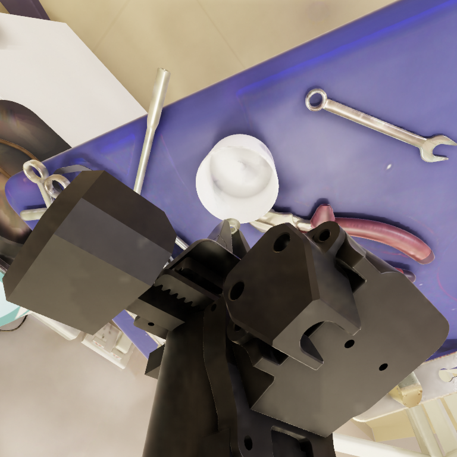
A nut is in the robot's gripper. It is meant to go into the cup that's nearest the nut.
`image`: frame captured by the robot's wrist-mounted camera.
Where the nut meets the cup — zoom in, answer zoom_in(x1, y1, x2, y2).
zoom_in(140, 80, 330, 270)
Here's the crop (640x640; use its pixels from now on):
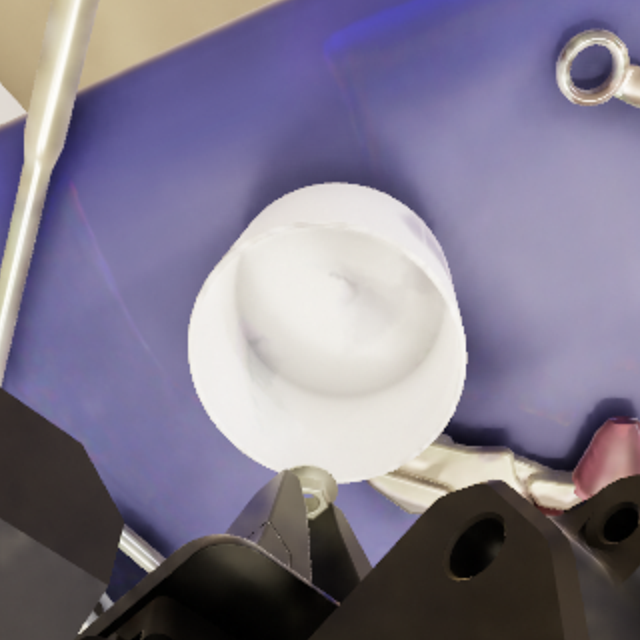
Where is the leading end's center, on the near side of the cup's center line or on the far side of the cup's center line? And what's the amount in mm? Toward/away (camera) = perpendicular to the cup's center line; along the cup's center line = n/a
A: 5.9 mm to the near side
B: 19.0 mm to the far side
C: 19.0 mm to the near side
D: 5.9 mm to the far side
B
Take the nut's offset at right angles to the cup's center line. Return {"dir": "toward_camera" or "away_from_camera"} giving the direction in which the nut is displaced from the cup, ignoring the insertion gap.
{"dir": "away_from_camera"}
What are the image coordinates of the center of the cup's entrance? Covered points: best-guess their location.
(324,363)
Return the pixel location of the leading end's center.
(306,488)
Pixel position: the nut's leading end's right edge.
(337,493)
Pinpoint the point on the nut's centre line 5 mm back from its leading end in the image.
(306,502)
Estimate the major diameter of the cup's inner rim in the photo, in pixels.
268
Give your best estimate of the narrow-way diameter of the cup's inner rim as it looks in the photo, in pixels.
247
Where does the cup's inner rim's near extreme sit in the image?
(354,230)
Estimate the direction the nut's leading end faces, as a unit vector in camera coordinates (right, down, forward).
[0.01, -0.62, 0.78]
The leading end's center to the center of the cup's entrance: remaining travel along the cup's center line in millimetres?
26.0 mm
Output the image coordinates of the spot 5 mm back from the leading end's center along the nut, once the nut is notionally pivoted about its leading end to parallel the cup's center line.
(304,500)
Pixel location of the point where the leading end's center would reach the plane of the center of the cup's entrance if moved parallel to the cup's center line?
(318,433)
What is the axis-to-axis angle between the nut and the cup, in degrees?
8
